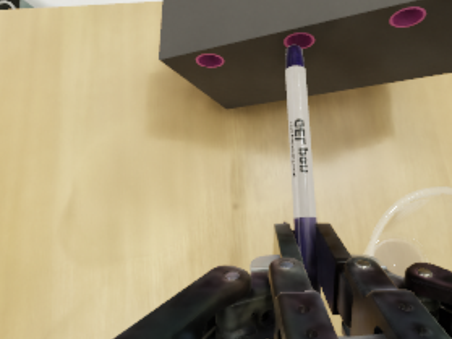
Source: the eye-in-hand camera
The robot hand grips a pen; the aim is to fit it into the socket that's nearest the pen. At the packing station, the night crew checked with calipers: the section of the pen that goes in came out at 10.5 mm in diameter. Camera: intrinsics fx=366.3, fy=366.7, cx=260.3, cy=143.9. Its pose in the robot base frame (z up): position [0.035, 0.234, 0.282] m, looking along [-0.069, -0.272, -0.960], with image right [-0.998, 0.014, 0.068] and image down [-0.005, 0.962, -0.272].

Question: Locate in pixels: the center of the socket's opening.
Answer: [299, 41]

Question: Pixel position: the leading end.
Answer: [293, 46]

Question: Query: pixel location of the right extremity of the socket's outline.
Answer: [312, 40]

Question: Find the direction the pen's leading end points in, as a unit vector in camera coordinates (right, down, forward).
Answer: [-0.02, -0.95, 0.30]

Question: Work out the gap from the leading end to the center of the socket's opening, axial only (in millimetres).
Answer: 5.4 mm

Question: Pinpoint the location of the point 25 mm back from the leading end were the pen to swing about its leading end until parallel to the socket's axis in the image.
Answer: [295, 89]

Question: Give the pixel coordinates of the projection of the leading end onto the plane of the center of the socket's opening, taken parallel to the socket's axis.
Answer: [293, 37]

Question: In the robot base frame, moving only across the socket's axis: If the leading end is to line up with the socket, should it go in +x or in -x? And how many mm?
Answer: -x, 3.8 mm

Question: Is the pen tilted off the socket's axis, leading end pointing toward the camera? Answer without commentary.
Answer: no

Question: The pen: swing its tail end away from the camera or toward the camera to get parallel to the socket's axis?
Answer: away

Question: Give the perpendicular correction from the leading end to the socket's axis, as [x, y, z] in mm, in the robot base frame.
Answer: [-3.8, 0.0, -3.4]

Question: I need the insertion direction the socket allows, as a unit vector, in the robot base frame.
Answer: [0.00, -1.00, 0.00]

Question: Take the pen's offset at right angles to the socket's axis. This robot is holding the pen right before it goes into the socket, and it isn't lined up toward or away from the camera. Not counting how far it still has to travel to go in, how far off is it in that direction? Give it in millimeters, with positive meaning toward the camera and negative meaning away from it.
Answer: +4.1 mm

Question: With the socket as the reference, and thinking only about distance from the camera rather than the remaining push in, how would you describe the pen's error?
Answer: Closer to the camera than the target
